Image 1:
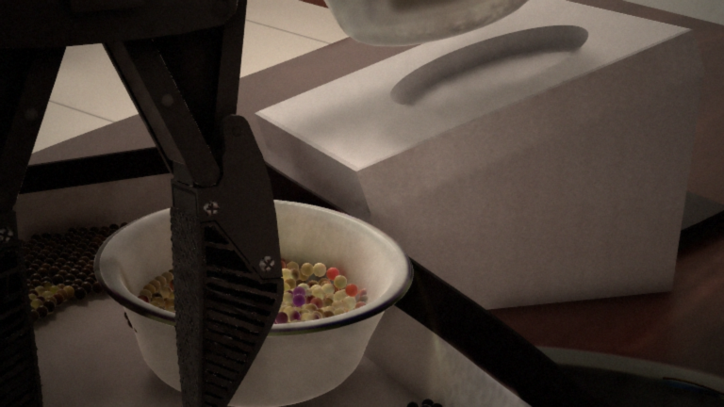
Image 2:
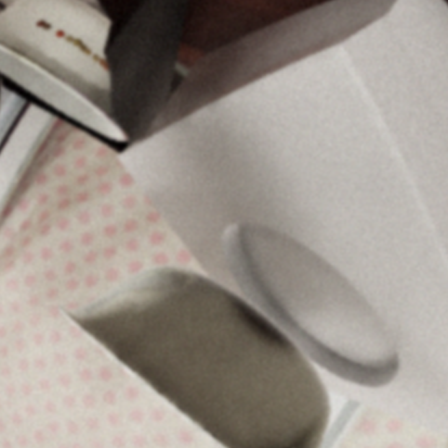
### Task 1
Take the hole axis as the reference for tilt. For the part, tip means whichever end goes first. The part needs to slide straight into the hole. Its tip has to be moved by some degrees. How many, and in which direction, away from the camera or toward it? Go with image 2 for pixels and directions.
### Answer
2 degrees, away from the camera.

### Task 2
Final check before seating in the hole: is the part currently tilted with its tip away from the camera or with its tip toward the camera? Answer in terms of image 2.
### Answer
It is tilted with its tip 2° toward the camera.

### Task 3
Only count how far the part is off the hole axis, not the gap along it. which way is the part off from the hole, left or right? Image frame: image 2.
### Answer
left

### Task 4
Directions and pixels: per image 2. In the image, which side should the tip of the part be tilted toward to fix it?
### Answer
Right

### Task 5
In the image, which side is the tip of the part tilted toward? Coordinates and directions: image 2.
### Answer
Left

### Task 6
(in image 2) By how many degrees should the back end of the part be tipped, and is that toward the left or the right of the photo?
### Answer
4°, toward the left.

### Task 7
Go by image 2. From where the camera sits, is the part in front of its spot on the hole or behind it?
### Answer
in front
